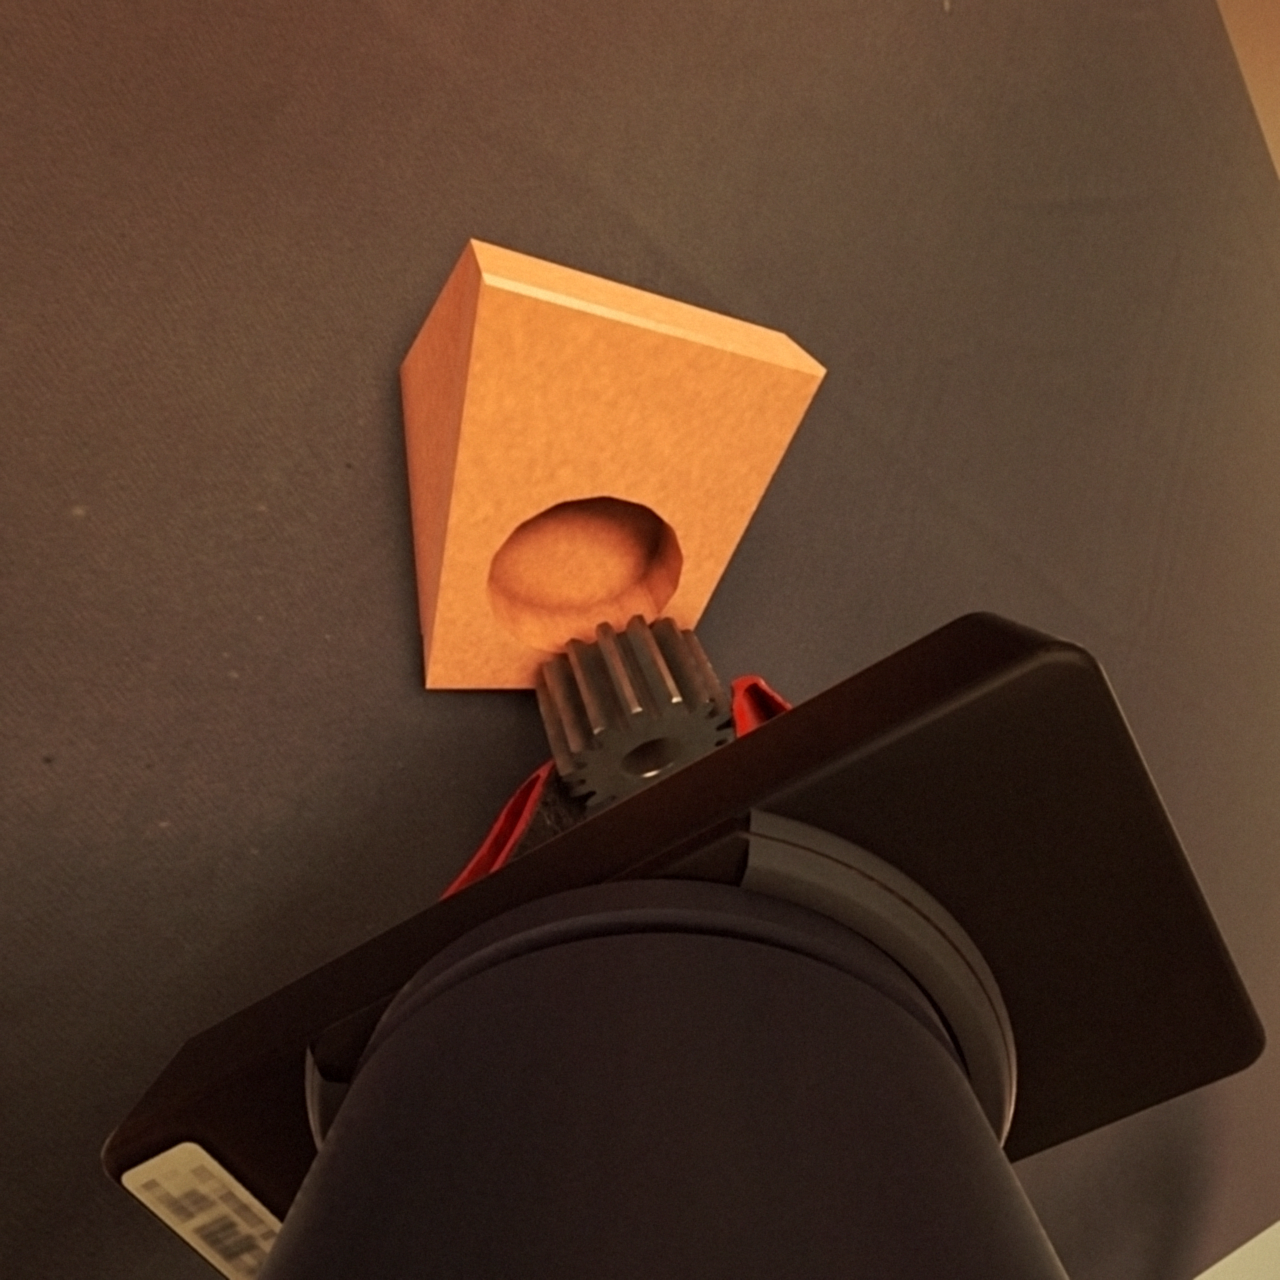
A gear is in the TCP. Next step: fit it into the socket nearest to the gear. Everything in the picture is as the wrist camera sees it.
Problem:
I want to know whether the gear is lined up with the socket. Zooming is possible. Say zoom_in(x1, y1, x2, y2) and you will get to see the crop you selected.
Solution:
zoom_in(290, 340, 810, 860)
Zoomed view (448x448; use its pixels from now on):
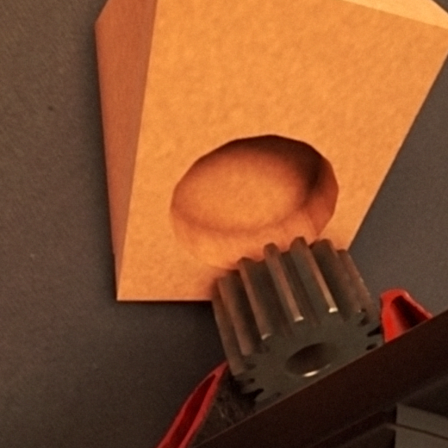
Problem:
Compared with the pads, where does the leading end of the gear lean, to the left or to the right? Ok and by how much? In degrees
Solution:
0°
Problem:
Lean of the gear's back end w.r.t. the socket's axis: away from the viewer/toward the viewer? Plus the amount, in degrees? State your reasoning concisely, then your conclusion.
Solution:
If it were straight, the gear would be seen about 51° from end-on
It's seen about 54° from end-on
Its back end leans 54 - 51 = 3° away from the viewer, so its leading end points toward the viewer
So: 3° away
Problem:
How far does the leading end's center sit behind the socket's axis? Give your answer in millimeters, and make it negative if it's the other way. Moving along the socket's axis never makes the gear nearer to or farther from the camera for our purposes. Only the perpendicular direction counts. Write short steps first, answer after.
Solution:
Leading end at (283, 287), socket at (256, 209)
Gap along the axis ≈ 2.6 mm
Pushed straight in, it lands at (281, 281)
Its miss has a component of 75.1 px away from the viewer
Scale that way ≈ 2.52 px/mm
Offset = 75.1 / 2.52 = 29.8 mm
So: 29.8
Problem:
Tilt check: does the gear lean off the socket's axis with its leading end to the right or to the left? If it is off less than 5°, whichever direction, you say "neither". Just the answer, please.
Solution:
neither
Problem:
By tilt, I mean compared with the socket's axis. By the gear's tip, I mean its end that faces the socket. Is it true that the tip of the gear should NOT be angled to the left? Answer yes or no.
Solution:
yes
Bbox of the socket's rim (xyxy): [169, 134, 338, 269]
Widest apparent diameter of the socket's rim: 172 px
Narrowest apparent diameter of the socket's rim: 130 px
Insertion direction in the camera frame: [-0.27, -0.70, 0.66]
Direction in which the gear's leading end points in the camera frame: [-0.32, -0.72, 0.62]
